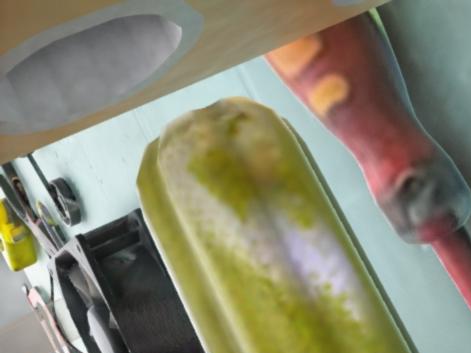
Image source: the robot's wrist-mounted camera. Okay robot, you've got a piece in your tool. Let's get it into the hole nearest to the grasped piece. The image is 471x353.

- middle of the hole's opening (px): [89, 73]
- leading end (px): [199, 130]
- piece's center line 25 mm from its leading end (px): [304, 338]
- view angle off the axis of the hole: 70 degrees
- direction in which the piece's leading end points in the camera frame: [-0.45, -0.87, 0.23]
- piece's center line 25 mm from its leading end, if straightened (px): [305, 334]
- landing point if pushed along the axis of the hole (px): [158, 50]

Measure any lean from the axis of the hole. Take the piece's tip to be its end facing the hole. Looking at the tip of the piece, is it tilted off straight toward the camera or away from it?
Away

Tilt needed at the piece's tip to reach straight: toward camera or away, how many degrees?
Toward, 9°

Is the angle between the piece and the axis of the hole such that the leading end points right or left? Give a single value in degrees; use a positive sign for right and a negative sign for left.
1

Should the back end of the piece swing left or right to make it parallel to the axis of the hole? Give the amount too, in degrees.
right, 1 degree

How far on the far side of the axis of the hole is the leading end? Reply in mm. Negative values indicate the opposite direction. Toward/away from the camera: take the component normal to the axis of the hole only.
3
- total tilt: 9 degrees
